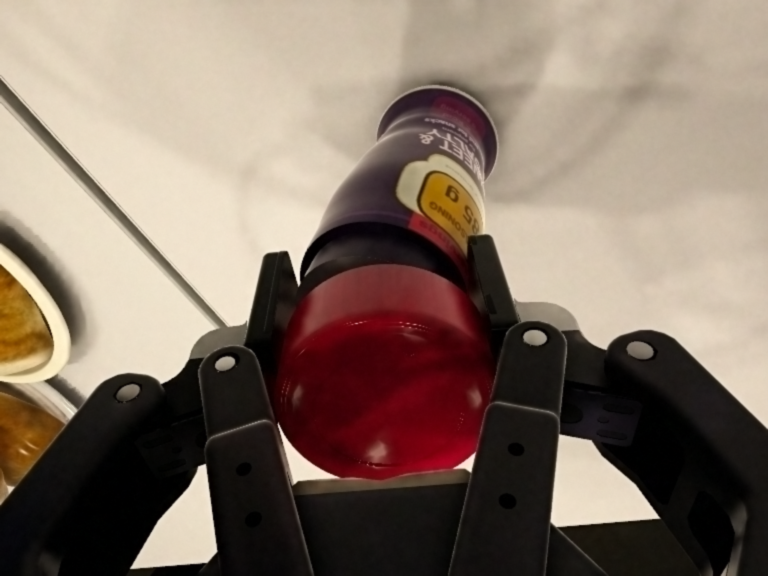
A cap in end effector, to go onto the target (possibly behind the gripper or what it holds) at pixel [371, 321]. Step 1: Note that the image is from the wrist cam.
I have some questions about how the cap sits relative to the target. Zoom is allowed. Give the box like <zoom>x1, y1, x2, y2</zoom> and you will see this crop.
<zoom>210, 90, 600, 480</zoom>
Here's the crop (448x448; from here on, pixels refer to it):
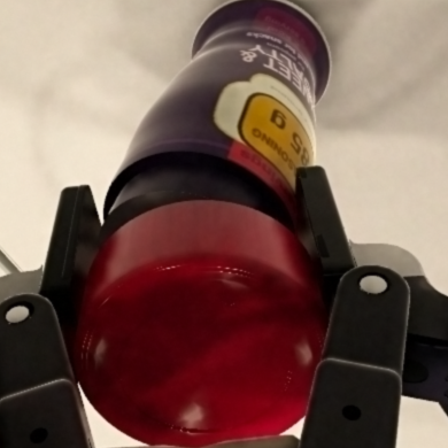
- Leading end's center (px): (202, 302)
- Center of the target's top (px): (185, 266)
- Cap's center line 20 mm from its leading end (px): (204, 365)
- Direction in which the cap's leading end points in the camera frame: [-0.01, -0.50, 0.86]
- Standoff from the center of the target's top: 9.6 mm
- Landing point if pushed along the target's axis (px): (212, 272)
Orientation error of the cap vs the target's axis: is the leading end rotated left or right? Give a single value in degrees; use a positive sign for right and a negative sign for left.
-11
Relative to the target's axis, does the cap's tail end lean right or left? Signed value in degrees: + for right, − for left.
11
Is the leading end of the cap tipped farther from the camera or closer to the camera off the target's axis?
Farther
